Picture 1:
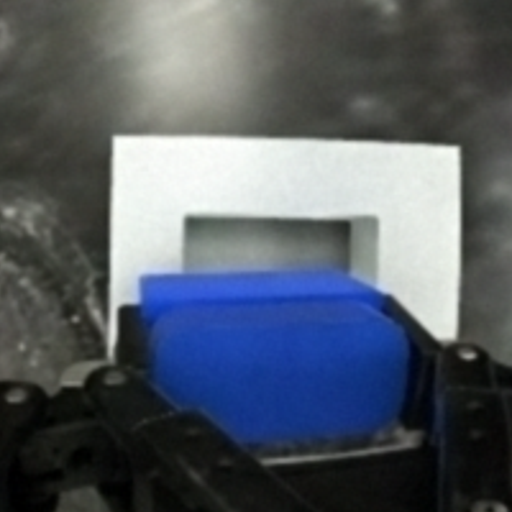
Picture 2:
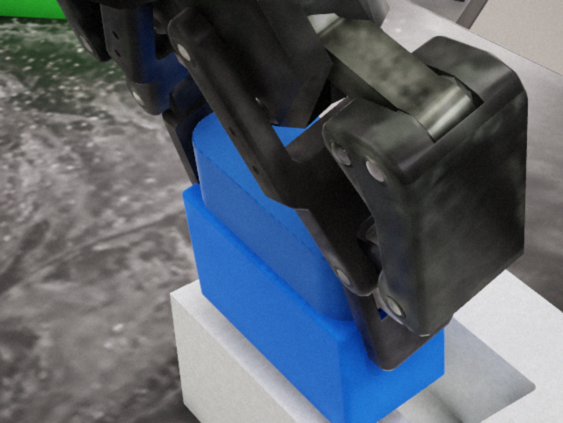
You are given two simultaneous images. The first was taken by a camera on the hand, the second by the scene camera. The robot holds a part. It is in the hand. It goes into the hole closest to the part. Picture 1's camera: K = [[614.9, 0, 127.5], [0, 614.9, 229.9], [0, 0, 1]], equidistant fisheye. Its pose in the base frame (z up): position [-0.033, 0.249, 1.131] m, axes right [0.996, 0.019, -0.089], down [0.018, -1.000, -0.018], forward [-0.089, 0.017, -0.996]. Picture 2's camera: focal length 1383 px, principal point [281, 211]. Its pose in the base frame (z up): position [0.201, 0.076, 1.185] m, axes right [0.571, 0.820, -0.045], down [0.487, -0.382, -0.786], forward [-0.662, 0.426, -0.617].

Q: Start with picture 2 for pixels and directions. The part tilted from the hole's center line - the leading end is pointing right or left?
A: right
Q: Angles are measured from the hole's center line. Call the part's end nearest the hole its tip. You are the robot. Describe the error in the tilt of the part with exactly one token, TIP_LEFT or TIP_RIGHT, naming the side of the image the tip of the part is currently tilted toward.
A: TIP_RIGHT
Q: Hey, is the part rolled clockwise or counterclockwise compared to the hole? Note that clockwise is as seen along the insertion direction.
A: counterclockwise
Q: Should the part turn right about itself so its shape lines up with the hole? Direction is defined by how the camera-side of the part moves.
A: no
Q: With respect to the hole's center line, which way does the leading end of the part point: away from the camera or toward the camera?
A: away
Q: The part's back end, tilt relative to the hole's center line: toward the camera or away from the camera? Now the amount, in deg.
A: toward, 8.0 degrees
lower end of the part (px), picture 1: [241, 321]
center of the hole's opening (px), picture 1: [282, 264]
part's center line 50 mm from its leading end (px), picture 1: [278, 372]
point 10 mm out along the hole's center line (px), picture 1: [288, 265]
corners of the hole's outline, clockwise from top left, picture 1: [183, 211], [378, 215], [376, 315], [181, 313]
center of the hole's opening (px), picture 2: [405, 344]
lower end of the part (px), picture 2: [318, 331]
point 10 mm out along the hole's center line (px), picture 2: [406, 315]
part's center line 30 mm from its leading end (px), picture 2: [310, 252]
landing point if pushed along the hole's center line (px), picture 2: [319, 344]
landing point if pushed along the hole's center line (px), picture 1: [239, 319]
